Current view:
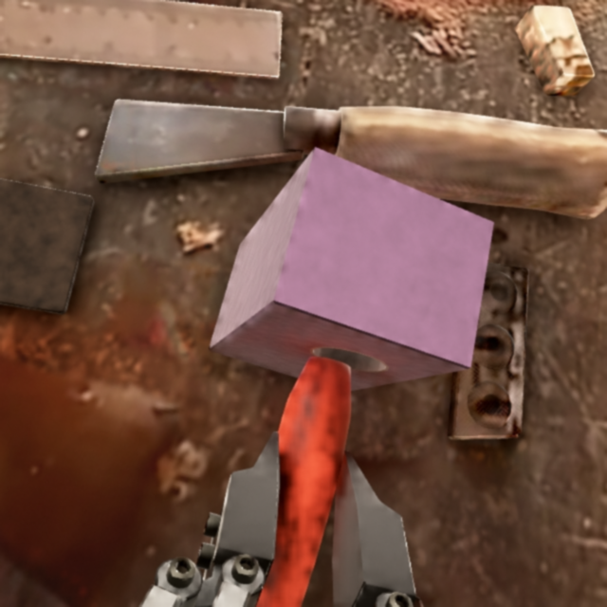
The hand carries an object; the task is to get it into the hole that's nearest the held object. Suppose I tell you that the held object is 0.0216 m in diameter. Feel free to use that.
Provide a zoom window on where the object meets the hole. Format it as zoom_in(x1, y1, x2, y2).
zoom_in(130, 280, 440, 590)
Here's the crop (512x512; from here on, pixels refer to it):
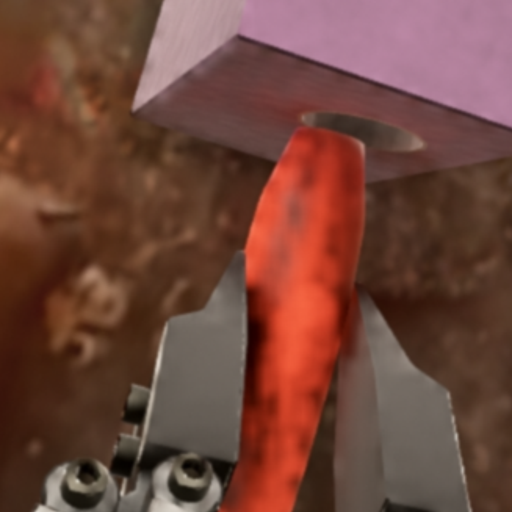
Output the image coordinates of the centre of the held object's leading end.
[329, 138]
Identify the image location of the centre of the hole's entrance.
[361, 132]
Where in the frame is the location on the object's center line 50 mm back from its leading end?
[268, 400]
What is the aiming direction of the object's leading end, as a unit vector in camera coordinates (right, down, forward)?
[0.24, -0.92, 0.30]
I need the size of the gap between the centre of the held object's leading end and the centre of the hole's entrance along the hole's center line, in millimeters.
2.8 mm
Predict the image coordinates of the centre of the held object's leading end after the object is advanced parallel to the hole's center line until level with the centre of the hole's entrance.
[332, 124]
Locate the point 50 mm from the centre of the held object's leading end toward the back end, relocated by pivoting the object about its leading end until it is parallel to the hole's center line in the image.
[268, 400]
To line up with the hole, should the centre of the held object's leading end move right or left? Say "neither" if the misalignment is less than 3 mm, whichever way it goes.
right
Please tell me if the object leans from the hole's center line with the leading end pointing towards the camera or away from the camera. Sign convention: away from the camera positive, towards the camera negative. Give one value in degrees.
0
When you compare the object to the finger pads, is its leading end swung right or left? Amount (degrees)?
0 degrees
